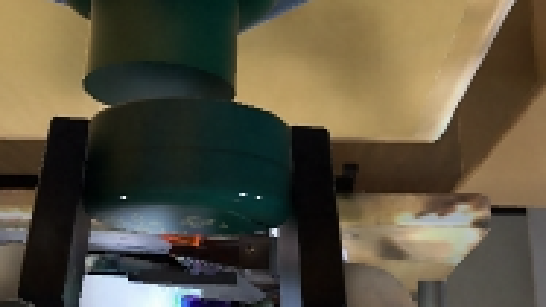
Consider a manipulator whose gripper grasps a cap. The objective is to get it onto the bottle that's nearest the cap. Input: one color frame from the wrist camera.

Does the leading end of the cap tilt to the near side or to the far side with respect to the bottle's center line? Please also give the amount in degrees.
1° to the near side

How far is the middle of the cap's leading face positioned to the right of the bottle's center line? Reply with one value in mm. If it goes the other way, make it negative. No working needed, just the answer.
6.7

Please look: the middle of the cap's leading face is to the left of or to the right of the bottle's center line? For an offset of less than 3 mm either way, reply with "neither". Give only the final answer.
right
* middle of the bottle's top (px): [158, 91]
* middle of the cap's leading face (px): [189, 129]
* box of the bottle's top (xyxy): [82, 61, 235, 116]
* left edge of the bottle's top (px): [81, 86]
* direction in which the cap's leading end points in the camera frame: [0.03, -0.95, 0.31]
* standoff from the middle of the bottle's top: 8.6 mm
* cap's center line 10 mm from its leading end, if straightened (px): [187, 179]
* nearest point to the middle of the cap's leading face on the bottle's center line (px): [155, 132]
